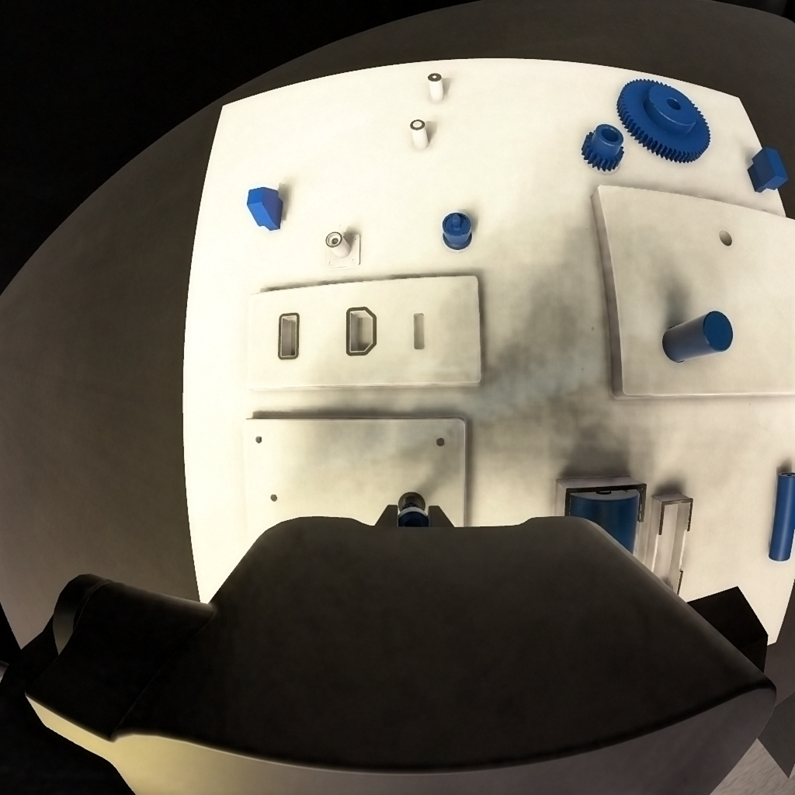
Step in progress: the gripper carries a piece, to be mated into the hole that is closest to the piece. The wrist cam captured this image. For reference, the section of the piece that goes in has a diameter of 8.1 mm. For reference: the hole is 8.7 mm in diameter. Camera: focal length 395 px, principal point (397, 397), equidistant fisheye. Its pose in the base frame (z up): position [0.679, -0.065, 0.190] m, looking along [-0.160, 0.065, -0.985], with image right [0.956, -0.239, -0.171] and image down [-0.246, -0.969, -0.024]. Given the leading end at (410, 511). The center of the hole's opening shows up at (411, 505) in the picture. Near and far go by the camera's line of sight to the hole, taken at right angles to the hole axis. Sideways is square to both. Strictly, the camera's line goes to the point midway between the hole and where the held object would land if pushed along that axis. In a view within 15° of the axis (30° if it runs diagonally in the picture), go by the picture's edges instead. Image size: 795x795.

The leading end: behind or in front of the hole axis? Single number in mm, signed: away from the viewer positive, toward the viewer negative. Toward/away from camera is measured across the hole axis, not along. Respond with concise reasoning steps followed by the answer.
Leading end at (410, 511), hole at (411, 505)
Gap along the axis ≈ 4.7 mm
Pushed straight in, it lands at (412, 508)
Its miss has a component of 2.8 px away from the viewer
Scale that way ≈ 2.09 px/mm
Offset = 2.8 / 2.09 = 1.3 mm
Answer: 1.3

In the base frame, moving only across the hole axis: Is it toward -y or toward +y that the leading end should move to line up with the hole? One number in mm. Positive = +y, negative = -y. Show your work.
Move to the right ≈ -0.9 mm, along [0.75, -0.66, 0.00]
Move away from the viewer ≈ -1.3 mm, along [-0.66, -0.75, 0.00]
y: -0.9 × -0.66 + -1.3 × -0.75 = 1.6 mm
Answer: 1.6

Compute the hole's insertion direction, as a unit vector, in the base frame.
[0.00, 0.00, -1.00]

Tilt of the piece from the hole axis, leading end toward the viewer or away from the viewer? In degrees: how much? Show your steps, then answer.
Leading end at (410, 511)
20 mm back along its center line: (412, 522)
If it were straight, that would be at (403, 523)
The difference has a component of 5.6 px toward the viewer
At about 2.37 px/mm, that's 5.6 / 2.37 = 2.4 mm
Its rear end leans asin(2.4 / 20) = 7° that way, so its leading end points away from the viewer
Answer: 7 degrees away

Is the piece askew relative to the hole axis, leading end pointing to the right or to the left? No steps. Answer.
left

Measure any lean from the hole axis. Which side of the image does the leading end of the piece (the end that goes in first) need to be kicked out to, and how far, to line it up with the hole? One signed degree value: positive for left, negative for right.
-8°

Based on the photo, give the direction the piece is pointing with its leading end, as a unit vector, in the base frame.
[-0.18, 0.00, -0.98]

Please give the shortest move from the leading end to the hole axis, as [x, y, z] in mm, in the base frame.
[0.2, 1.6, 0.0]

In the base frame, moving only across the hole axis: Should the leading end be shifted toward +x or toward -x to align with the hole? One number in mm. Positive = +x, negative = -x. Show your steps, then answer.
Move to the right ≈ -0.9 mm, along [0.75, -0.66, 0.00]
Move away from the viewer ≈ -1.3 mm, along [-0.66, -0.75, 0.00]
x: -0.9 × 0.75 + -1.3 × -0.66 = 0.2 mm
Answer: 0.2
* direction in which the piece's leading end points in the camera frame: [0.00, 0.07, 1.00]
